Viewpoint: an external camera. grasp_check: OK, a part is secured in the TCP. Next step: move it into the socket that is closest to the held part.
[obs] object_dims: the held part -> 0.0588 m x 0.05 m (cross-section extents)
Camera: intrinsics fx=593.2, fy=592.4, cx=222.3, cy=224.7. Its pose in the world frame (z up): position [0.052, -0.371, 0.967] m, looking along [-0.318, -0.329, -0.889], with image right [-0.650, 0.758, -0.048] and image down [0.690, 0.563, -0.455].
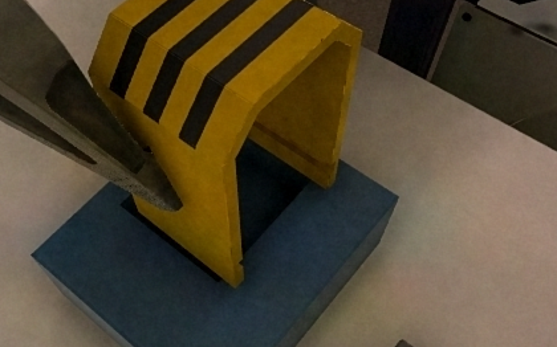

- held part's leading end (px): (236, 196)
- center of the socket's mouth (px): (218, 189)
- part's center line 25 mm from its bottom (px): (233, 159)
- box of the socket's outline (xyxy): [119, 108, 317, 282]
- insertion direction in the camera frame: [0.05, 0.45, 0.89]
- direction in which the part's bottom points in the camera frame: [0.06, 0.49, 0.87]
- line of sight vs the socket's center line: 31°
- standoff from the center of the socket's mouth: 2.9 mm
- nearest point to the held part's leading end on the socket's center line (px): (218, 185)
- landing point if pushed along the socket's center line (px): (236, 200)
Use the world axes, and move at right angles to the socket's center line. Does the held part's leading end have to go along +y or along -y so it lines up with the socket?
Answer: -y
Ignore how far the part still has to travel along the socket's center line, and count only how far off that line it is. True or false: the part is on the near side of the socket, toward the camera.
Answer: True
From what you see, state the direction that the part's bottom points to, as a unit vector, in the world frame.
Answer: [0.02, 0.03, -1.00]
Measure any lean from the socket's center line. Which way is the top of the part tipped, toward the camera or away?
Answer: away
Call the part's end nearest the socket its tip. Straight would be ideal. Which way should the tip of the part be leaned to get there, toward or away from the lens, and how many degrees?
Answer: Away from the lens, 2°
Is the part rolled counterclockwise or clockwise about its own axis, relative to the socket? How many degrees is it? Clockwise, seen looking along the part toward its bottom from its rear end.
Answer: 1° clockwise
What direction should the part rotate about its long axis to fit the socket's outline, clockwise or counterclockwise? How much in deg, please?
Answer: 1° counterclockwise
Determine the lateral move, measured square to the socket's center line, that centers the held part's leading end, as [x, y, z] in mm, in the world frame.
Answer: [0.6, -8.9, 0.0]
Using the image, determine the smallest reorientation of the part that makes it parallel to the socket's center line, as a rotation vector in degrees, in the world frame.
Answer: [-2, 1, 0]
